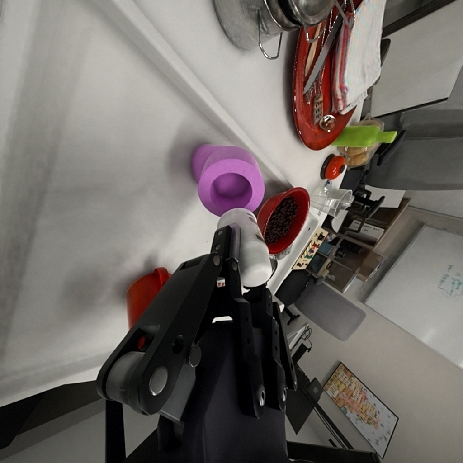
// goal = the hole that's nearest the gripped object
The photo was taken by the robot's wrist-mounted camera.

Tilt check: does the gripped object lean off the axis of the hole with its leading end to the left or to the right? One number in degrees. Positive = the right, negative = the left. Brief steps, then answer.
Leading end at (236, 225)
50 mm back along its center line: (248, 258)
If it were straight, that would be at (238, 262)
The difference has a component of 10.6 px to the right
At about 1.12 px/mm, that's 10.6 / 1.12 = 9.5 mm
Its back end leans asin(9.5 / 50) = 11° that way, so its leading end points to the left
=> -11
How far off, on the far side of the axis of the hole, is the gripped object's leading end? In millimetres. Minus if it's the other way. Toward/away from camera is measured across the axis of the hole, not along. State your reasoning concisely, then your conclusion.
Leading end at (236, 225), hole at (231, 193)
Gap along the axis ≈ 19.4 mm
Pushed straight in, it lands at (236, 214)
Its miss has a component of 21.2 px further from the camera
Scale that way ≈ 0.72 px/mm
Offset = 21.2 / 0.72 = 29.4 mm
=> 29.4
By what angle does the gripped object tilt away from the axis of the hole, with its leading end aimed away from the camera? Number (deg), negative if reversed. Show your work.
Leading end at (236, 225)
50 mm back along its center line: (248, 258)
If it were straight, that would be at (238, 262)
The difference has a component of 3.7 px nearer to the camera
At about 0.64 px/mm, that's 3.7 / 0.64 = 5.8 mm
Its back end leans asin(5.8 / 50) = 7° that way, so its leading end points further from the camera
=> 7
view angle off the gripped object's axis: 37°
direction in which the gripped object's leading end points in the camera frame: [-0.18, -0.60, 0.78]
